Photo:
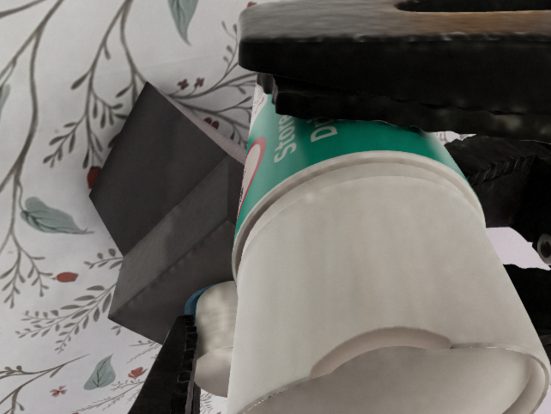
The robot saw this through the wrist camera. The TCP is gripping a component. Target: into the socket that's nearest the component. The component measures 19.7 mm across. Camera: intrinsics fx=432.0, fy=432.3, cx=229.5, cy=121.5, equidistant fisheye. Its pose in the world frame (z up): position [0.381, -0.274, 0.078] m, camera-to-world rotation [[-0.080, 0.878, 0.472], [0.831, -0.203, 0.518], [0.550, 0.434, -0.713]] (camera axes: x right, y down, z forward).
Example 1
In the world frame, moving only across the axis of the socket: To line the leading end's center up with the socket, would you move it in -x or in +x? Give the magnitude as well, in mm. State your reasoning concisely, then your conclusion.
Move right ≈ -0.5 mm, along [-0.09, 0.82, 0.56]
Move away from the camera ≈ 4.5 mm, along [1.00, 0.07, 0.05]
x: -0.5 × -0.09 + 4.5 × 1.0 = 4.5 mm
Answer: +x, 4.5 mm

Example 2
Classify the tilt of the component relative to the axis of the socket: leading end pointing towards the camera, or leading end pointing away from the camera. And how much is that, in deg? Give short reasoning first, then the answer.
If it were straight, the component would be seen about 53° from end-on
It's seen about 45° from end-on
Its tail end leans 53 - 45 = 8° towards the camera, so its leading end points away from the camera
Answer: away, 8 deg

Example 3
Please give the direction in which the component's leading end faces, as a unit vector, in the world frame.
[0.13, 0.56, -0.82]

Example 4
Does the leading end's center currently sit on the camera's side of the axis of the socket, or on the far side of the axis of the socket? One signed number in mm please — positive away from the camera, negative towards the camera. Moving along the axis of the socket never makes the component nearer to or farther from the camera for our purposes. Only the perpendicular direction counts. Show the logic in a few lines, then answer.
Leading end at [236, 309], socket at [234, 313]
Gap along the axis ≈ 1.9 mm
Pushed straight in, it lands at [236, 303]
Its miss has a component of 10.4 px towards the camera
Scale that way ≈ 2.32 px/mm
Offset = 10.4 / 2.32 = 4.5 mm
Answer: -4.5

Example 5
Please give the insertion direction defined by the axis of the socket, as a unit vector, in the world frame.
[0.00, 0.56, -0.83]

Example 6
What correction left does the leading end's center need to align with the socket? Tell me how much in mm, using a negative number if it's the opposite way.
0.5
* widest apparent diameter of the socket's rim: 92 px
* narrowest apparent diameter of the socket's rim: 53 px
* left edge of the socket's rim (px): [188, 313]
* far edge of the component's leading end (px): [236, 335]
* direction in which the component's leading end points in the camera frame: [0.00, -0.35, 0.94]
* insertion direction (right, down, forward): [0.01, -0.47, 0.88]
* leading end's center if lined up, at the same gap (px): [234, 319]
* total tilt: 8 deg
